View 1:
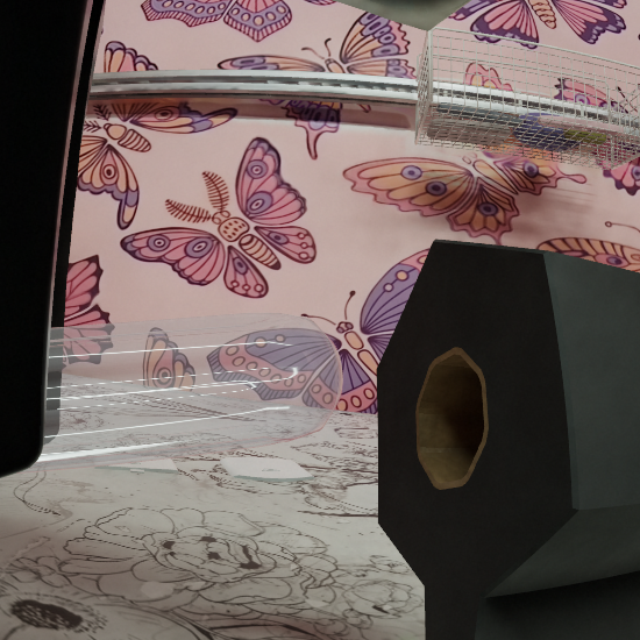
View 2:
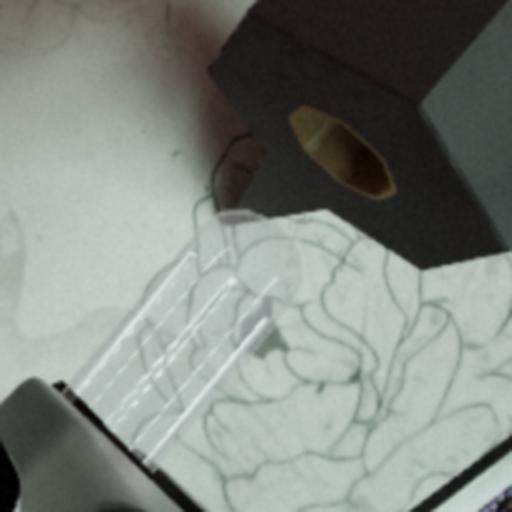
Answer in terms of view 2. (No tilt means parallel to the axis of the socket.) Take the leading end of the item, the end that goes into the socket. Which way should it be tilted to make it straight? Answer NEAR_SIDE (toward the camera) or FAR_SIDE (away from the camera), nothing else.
FAR_SIDE
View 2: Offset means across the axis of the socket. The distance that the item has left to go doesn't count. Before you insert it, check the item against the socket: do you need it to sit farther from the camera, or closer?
Farther
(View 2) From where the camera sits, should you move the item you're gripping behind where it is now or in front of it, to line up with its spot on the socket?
Behind
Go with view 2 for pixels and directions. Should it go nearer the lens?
No
